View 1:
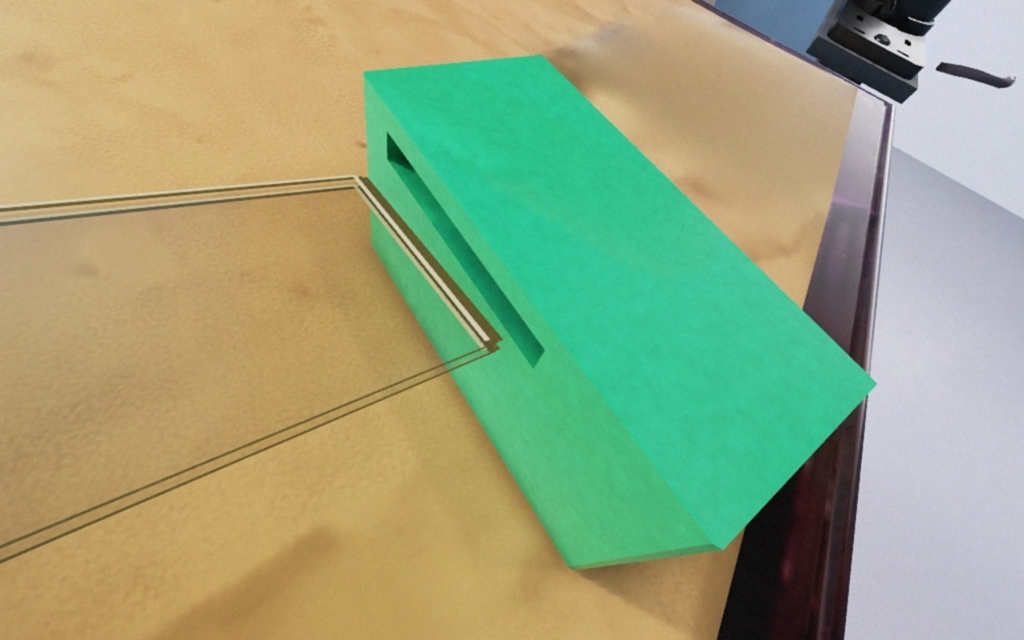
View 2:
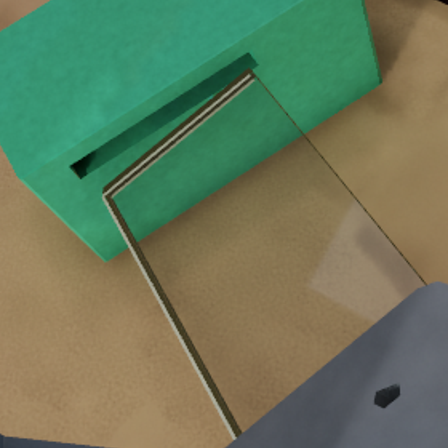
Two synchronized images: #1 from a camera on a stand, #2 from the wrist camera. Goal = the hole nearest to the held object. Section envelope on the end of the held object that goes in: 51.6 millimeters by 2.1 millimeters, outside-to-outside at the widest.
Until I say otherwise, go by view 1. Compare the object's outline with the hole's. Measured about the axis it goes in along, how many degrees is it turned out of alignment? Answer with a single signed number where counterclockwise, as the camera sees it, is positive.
+11 degrees

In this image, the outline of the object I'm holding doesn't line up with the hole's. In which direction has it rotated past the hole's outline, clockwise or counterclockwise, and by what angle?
Counterclockwise, 11°.

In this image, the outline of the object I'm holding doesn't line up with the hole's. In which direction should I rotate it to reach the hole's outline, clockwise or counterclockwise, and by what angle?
Clockwise, 11°.

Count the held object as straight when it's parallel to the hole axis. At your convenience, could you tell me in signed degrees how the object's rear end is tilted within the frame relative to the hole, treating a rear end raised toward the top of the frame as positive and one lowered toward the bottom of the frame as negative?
+5°

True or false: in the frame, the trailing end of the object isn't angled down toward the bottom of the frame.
True

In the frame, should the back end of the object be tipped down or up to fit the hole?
down

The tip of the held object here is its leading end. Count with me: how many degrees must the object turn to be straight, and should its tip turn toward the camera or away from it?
6 degrees, toward the camera.
